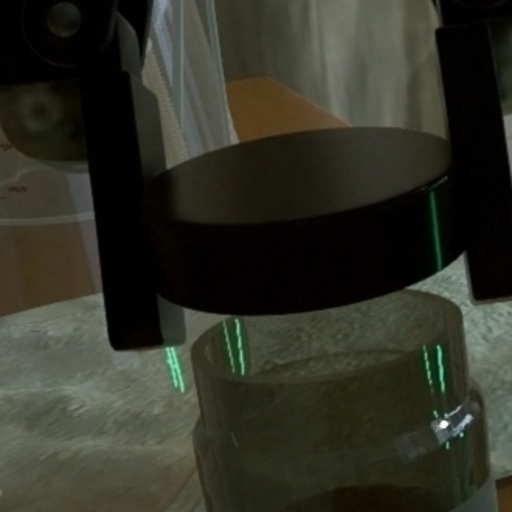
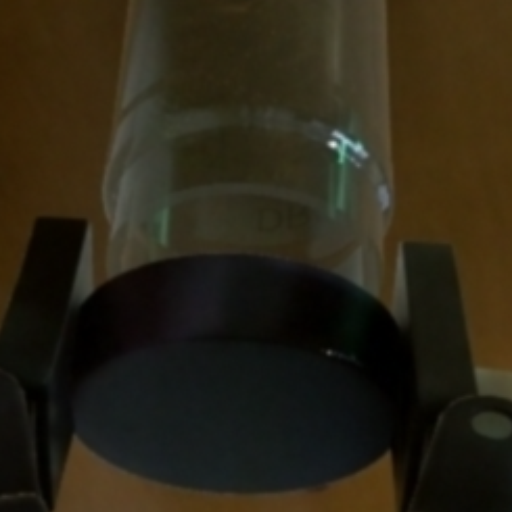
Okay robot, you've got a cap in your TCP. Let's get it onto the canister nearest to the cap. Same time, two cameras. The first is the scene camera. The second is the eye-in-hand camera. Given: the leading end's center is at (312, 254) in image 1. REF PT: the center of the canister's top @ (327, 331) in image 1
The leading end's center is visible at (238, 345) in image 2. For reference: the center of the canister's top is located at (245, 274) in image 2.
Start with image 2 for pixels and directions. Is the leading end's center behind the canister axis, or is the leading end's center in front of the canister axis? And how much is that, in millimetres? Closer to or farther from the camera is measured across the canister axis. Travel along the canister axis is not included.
0.6 mm behind
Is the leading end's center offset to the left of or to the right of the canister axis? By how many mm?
0.4 mm left
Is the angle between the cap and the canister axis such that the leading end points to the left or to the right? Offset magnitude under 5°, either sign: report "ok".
ok
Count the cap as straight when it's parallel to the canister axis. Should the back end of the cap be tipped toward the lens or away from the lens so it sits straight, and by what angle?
Toward the lens, 3°
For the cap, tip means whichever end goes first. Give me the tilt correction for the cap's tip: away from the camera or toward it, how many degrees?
Away from the camera, 3°
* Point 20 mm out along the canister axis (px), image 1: (307, 194)
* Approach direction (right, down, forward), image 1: [0.11, 0.95, 0.28]
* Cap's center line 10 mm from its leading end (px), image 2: (234, 411)
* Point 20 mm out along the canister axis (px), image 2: (239, 395)
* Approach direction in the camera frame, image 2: [-0.01, -0.80, 0.59]
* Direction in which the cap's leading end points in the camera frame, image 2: [0.01, -0.84, 0.55]
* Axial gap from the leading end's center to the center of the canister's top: 11.7 mm
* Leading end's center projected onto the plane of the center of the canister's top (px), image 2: (242, 276)
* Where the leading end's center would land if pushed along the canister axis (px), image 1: (323, 333)
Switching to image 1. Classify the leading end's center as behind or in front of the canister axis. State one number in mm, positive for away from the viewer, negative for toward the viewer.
-0.6
